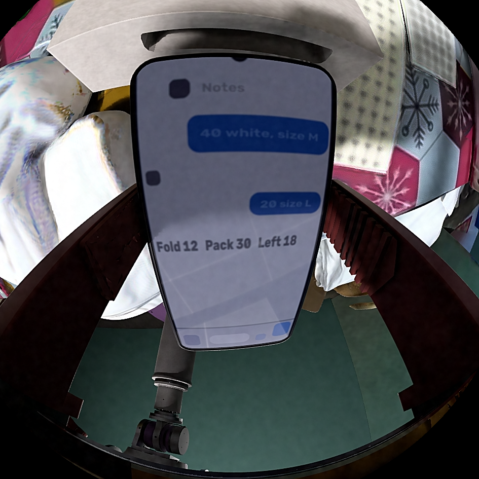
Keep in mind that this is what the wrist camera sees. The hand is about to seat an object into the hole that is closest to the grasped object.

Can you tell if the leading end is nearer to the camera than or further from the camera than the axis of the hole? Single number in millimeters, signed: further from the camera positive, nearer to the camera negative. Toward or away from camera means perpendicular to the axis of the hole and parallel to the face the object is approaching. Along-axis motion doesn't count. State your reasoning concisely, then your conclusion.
Leading end at (238, 55), hole at (240, 40)
Gap along the axis ≈ 13.2 mm
Pushed straight in, it lands at (238, 31)
Its miss has a component of 8.4 px nearer to the camera
Scale that way ≈ 1.73 px/mm
Offset = 8.4 / 1.73 = 4.9 mm
So: -4.9
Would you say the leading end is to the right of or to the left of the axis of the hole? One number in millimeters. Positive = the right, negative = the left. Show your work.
Leading end at (238, 55), hole at (240, 40)
Gap along the axis ≈ 13.2 mm
Pushed straight in, it lands at (238, 31)
Its miss has a component of 1.5 px to the left
Scale that way ≈ 2.7 px/mm
Offset = 1.5 / 2.7 = 0.6 mm
So: -0.6
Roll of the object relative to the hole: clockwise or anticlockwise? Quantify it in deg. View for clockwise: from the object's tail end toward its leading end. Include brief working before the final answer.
Across its leading end, its midline runs from (146, 61) to (322, 67)
Matched to the hole, that would run from (145, 61) to (322, 68)
So it's rolled about 0°
So: 0°
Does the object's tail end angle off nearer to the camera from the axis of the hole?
No
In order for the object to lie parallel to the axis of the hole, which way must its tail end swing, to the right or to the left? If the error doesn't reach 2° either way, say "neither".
neither
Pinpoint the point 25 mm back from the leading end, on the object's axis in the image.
(238, 123)
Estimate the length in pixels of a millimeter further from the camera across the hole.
1.7
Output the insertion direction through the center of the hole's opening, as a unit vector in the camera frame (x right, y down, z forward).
[0.01, -1.00, -0.09]
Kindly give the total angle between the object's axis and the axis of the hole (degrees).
19
